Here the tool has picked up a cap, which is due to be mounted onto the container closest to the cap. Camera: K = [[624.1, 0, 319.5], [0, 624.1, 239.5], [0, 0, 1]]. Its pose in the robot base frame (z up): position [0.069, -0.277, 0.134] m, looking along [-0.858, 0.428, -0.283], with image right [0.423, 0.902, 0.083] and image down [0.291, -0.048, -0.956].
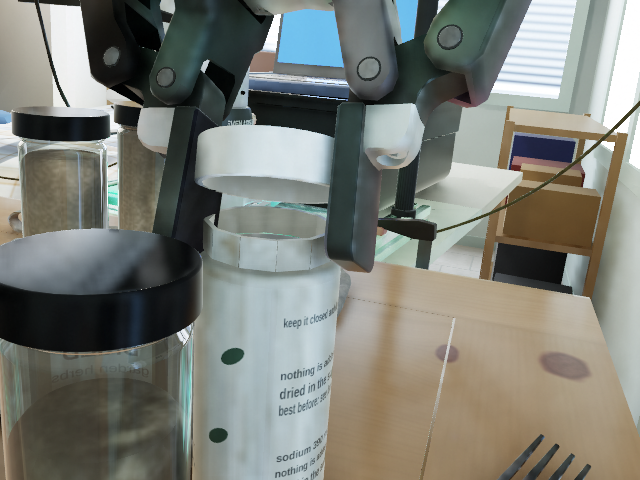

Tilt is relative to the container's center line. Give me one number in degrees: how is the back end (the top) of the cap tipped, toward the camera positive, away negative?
-21.4°
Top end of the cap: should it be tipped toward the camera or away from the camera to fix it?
toward
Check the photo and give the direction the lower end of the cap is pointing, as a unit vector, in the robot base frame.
[0.33, -0.16, -0.93]
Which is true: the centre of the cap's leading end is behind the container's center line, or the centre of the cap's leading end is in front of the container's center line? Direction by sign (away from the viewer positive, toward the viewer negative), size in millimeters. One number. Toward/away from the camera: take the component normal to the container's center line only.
-4
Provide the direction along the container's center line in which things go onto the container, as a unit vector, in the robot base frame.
[0.00, 0.00, -1.00]
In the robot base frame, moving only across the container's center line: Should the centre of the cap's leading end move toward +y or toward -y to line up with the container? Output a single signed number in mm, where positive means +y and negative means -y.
+1
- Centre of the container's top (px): (271, 221)
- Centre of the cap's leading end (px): (274, 190)
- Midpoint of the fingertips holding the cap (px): (262, 263)
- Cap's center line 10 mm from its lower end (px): (277, 153)
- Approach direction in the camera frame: [-0.08, 0.96, 0.28]
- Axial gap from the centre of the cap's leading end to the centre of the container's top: 10 mm
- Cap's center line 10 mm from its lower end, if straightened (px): (276, 152)
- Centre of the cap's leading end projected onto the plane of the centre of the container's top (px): (272, 226)
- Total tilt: 21.5 deg
